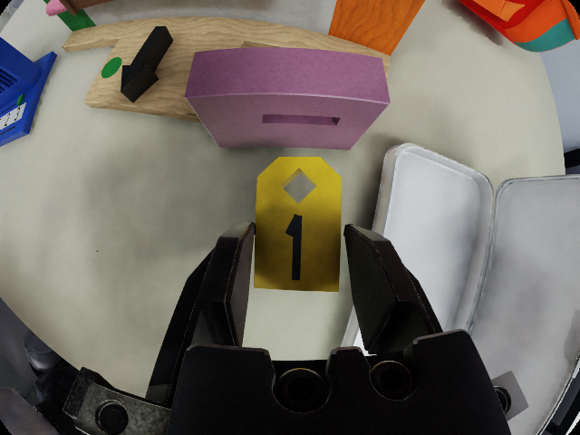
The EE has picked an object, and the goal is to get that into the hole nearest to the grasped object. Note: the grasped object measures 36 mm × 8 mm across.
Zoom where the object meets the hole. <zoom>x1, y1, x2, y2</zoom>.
<zoom>170, 40, 490, 360</zoom>
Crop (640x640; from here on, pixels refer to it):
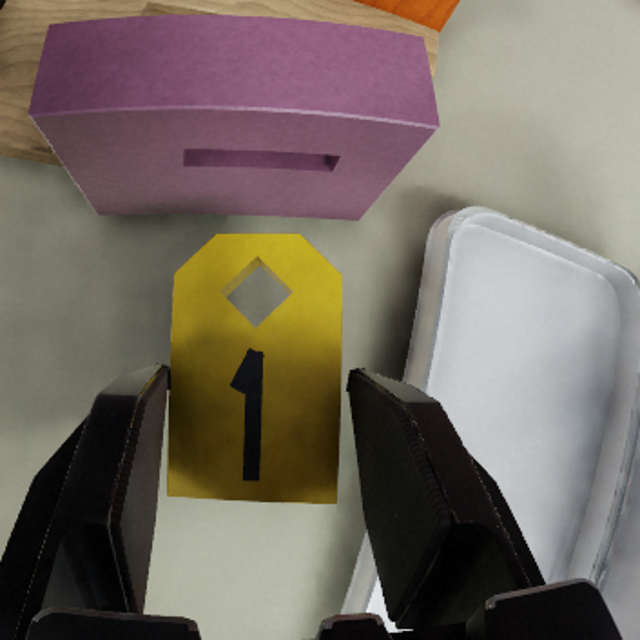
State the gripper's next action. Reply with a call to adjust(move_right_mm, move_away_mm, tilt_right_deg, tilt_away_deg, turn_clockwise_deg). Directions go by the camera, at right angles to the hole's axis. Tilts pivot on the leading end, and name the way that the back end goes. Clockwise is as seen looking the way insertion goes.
adjust(0.2, 2.8, 1, 1, 9)
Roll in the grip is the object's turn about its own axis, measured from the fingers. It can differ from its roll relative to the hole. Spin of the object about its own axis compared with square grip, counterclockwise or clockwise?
counterclockwise
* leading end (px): (259, 238)
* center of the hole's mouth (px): (260, 159)
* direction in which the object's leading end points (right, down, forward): [0.03, -1.00, 0.07]
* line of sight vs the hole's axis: 64°
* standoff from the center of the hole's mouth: 21.0 mm
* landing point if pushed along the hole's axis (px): (259, 154)
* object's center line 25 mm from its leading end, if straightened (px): (258, 350)
